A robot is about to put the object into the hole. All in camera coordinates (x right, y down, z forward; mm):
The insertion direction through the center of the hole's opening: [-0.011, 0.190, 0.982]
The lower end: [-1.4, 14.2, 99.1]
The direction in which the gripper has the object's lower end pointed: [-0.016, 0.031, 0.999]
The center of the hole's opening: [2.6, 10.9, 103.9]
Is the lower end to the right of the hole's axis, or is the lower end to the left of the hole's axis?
Left

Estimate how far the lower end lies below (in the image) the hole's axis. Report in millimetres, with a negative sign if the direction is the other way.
4.2

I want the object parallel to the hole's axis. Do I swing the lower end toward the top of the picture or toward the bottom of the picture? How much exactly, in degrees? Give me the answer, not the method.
9° down

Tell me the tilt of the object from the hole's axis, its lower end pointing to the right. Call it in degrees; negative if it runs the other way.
0
